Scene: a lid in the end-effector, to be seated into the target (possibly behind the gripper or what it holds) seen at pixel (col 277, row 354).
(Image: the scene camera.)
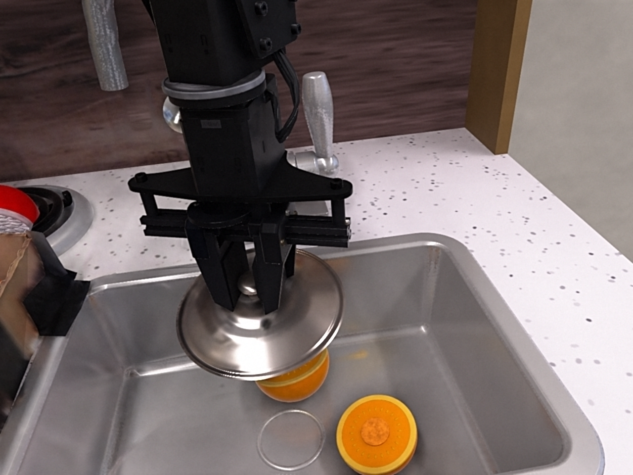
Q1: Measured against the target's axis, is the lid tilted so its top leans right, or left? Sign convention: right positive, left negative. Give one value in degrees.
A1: -4
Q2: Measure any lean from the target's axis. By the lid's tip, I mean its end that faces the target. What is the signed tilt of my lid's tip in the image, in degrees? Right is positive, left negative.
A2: 4°
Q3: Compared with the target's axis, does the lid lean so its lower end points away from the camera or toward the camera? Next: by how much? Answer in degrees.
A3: 8° away
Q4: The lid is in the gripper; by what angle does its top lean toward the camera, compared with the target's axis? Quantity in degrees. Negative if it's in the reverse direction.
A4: +8
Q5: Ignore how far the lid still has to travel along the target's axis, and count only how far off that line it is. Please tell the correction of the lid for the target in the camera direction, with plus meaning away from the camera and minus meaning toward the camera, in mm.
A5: -25.9 mm
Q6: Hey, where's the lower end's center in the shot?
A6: (261, 307)
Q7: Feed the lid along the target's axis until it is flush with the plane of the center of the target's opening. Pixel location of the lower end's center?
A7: (263, 320)
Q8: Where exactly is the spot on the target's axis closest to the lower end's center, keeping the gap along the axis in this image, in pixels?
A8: (275, 341)
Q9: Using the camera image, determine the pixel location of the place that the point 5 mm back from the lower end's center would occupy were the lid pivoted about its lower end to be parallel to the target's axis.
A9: (260, 300)
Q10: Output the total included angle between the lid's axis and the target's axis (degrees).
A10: 9
